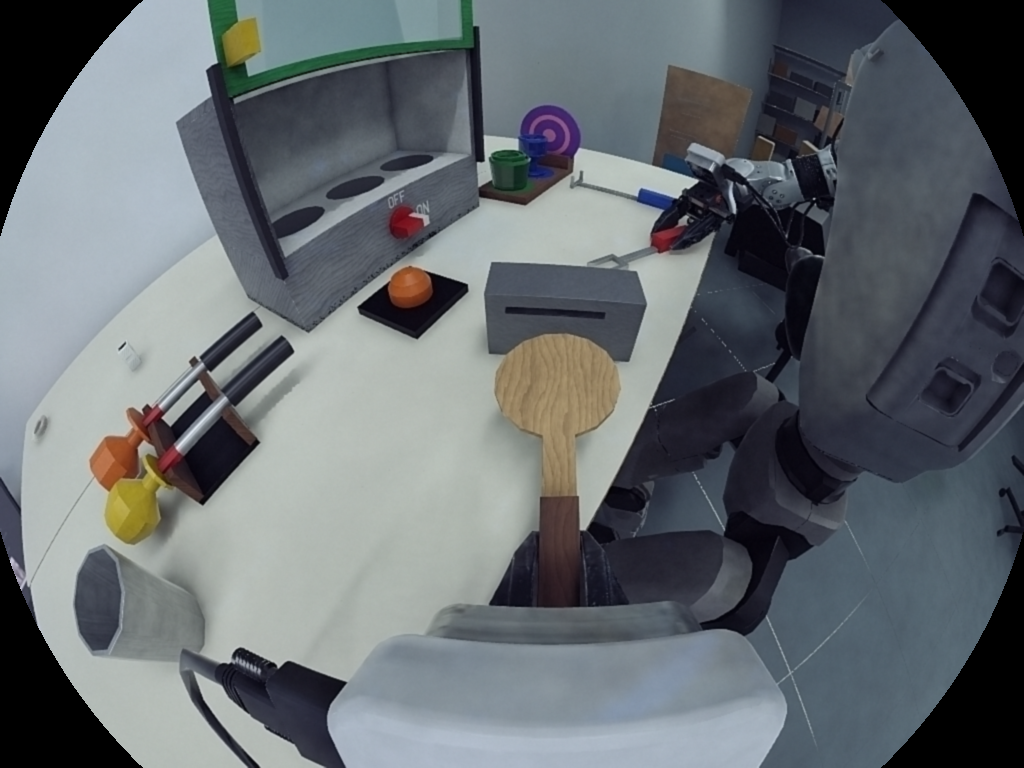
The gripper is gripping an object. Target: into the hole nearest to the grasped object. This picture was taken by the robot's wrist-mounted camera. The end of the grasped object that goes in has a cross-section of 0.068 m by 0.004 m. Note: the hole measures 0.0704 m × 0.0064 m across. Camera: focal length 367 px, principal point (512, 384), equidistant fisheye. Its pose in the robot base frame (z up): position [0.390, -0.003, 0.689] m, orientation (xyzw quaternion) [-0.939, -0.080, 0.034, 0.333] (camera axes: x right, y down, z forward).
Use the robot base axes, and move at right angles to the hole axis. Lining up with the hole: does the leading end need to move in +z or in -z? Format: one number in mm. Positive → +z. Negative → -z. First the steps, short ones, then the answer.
Move right ≈ -0.2 mm, along [0.99, 0.09, 0.08]
Move away from the camera ≈ 11.8 mm, along [0.08, 0.01, -1.00]
z: -0.2 × 0.08 + 11.8 × -1.0 = -11.8 mm
Answer: -11.8
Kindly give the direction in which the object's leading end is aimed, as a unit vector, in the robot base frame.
[-0.13, 0.99, 0.07]
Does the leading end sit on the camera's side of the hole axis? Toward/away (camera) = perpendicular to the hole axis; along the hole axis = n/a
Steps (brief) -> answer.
Leading end at (555, 335), hole at (555, 312)
Gap along the axis ≈ 36.2 mm
Pushed straight in, it lands at (555, 299)
Its miss has a component of 13.4 px towards the camera
Scale that way ≈ 1.14 px/mm
Offset = 13.4 / 1.14 = 11.8 mm
Answer: Yes
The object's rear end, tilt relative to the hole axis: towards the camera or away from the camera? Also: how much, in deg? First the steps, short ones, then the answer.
Leading end at (555, 335)
50 mm back along its center line: (558, 406)
If it were straight, that would be at (555, 403)
The difference has a component of 3.9 px away from the camera
At about 1.14 px/mm, that's 3.9 / 1.14 = 3.4 mm
Its rear end leans asin(3.4 / 50) = 4° that way, so its leading end points towards the camera
Answer: Away, 4°
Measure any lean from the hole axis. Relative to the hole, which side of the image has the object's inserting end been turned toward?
Left
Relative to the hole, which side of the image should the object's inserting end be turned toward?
Right
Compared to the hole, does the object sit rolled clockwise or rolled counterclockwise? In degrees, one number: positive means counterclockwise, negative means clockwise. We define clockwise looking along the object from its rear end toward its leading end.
6
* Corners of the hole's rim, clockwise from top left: (504, 306), (605, 312), (604, 319), (504, 313)
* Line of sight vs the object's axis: 47°
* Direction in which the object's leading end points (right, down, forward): [0.05, -0.82, 0.58]
